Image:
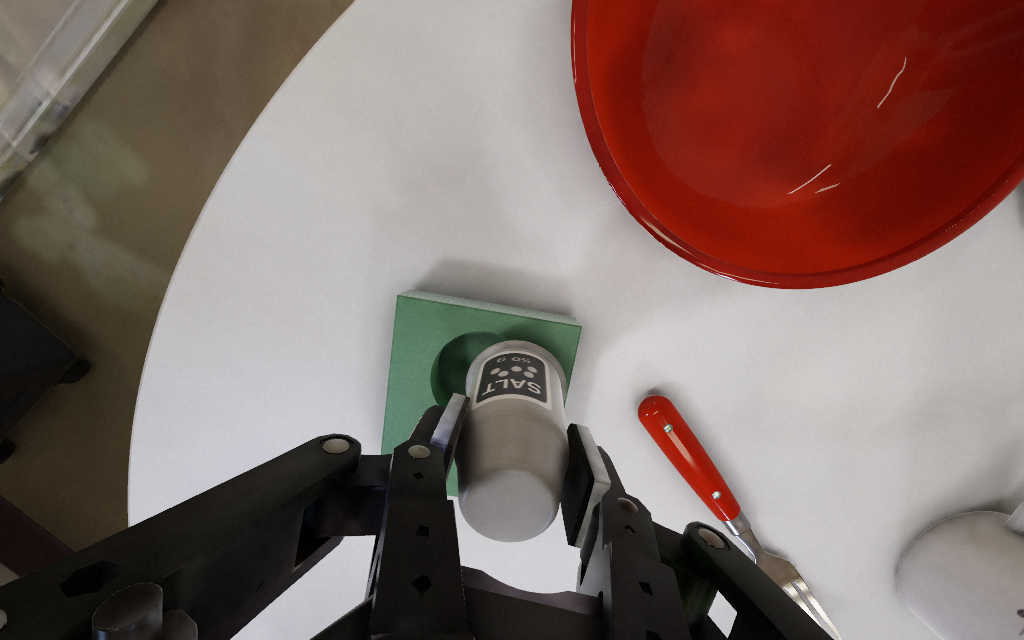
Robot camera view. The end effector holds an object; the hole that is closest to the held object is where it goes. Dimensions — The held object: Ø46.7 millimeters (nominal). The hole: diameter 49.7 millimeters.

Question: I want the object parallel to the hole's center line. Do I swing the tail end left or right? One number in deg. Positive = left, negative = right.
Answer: -1

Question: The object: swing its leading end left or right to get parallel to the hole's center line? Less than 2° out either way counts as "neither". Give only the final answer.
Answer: neither

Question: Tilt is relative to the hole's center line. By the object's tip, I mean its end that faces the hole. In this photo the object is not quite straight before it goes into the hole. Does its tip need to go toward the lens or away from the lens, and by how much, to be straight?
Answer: Away from the lens, 6°
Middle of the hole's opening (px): (481,381)
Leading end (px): (515,385)
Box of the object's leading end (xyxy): [467, 339, 565, 428]
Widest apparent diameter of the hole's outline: 103 px
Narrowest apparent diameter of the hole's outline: 96 px
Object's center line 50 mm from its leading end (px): (511,456)
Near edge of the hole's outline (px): (487,331)
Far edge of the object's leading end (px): (509,427)
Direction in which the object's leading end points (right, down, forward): [0.04, -0.30, 0.95]
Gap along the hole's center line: 4 mm
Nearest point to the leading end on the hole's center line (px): (480,385)
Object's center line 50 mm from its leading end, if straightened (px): (515,444)
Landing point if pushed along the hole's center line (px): (515,382)
